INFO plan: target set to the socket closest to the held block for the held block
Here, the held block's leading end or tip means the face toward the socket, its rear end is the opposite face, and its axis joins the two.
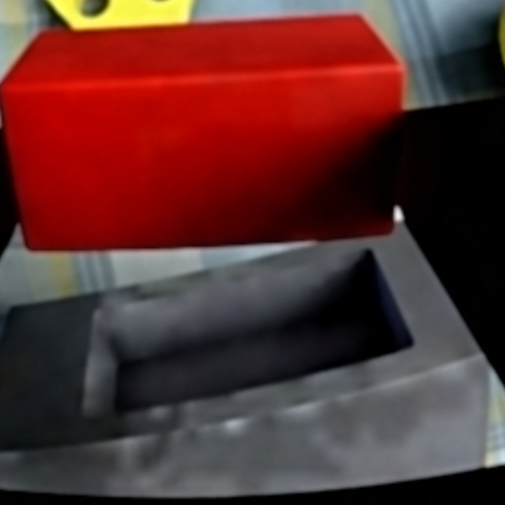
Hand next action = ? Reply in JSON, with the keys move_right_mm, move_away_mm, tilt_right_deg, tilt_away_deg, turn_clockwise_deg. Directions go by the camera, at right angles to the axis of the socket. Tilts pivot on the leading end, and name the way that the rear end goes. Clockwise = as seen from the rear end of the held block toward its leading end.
{"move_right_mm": -1.0, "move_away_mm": 4.2, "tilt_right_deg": -10, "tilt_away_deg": 1, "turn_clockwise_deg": -3}
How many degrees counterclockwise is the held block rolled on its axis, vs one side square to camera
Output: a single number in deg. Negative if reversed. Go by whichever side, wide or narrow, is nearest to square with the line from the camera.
-1
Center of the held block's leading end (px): [208, 205]
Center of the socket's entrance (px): [239, 331]
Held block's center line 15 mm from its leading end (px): [203, 127]
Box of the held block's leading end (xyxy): [23, 157, 395, 255]
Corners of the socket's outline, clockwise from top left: [94, 310], [371, 247], [416, 346], [81, 418]
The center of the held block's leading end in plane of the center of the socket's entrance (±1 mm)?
No
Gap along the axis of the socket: 34.1 mm
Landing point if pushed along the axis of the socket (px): [247, 343]
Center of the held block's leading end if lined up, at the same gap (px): [199, 195]
